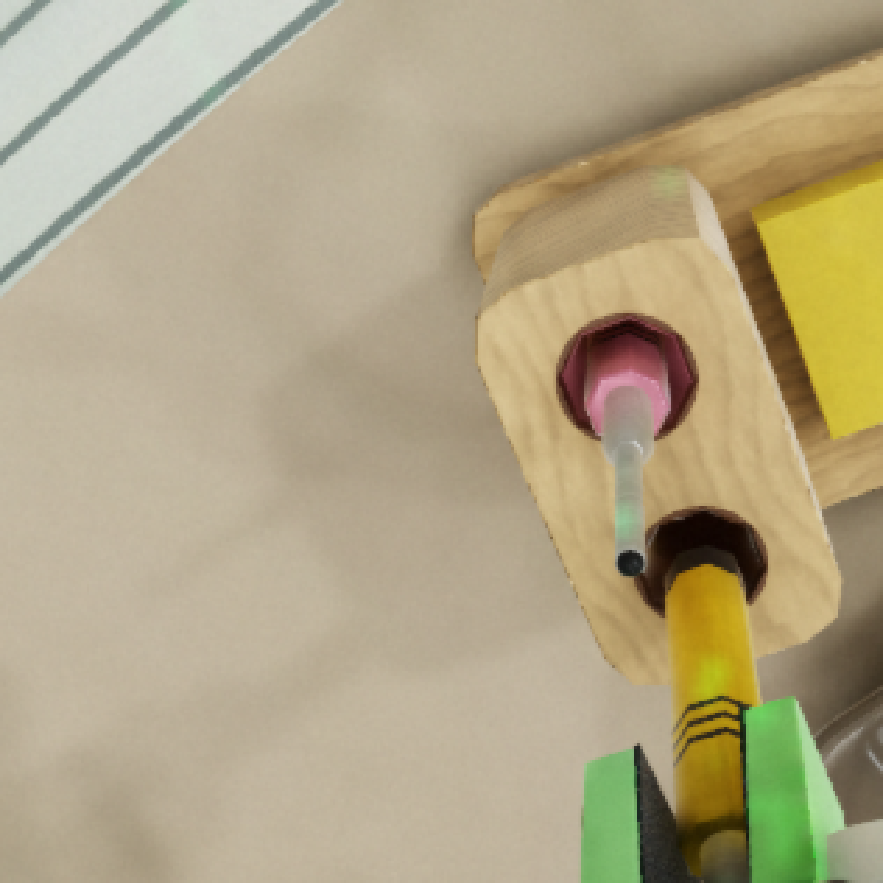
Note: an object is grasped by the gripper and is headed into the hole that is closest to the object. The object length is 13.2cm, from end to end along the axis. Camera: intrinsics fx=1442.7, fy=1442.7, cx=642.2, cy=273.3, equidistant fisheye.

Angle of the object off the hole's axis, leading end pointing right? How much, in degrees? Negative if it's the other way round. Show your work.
Leading end at (703, 576)
50 mm back along its center line: (719, 743)
If it were straight, that would be at (722, 731)
The difference has a component of 4.0 px left
At about 6.82 px/mm, that's 4.0 / 6.82 = 0.6 mm
Its back end leans asin(0.6 / 50) = 1° that way, so its leading end points right
So: 1

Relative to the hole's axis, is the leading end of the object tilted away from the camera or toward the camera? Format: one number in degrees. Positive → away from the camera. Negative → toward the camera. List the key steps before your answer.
If it were straight, the object would be seen about 28° from end-on
It's seen about 30° from end-on
Its back end leans 30 - 28 = 2° away from the camera, so its leading end points toward the camera
So: -2

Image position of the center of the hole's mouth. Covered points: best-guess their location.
(700, 567)

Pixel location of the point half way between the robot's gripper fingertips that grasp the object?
(714, 782)

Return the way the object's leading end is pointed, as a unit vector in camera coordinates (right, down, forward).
[-0.01, -0.31, 0.95]

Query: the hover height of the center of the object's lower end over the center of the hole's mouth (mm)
2.7 mm

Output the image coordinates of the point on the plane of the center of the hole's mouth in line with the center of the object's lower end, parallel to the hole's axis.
(702, 569)
